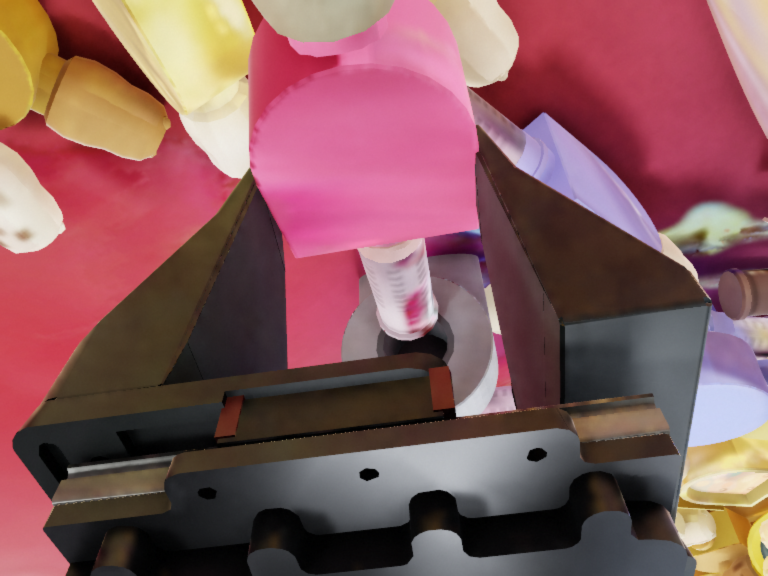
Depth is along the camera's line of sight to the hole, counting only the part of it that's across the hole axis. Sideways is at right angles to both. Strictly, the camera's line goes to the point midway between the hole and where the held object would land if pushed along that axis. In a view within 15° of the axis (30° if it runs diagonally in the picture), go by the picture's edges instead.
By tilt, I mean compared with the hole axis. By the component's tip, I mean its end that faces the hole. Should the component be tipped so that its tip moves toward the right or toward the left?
Its tip should move toward the right.
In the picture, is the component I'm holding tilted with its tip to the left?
Yes
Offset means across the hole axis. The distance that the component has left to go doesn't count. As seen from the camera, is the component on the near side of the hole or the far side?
far
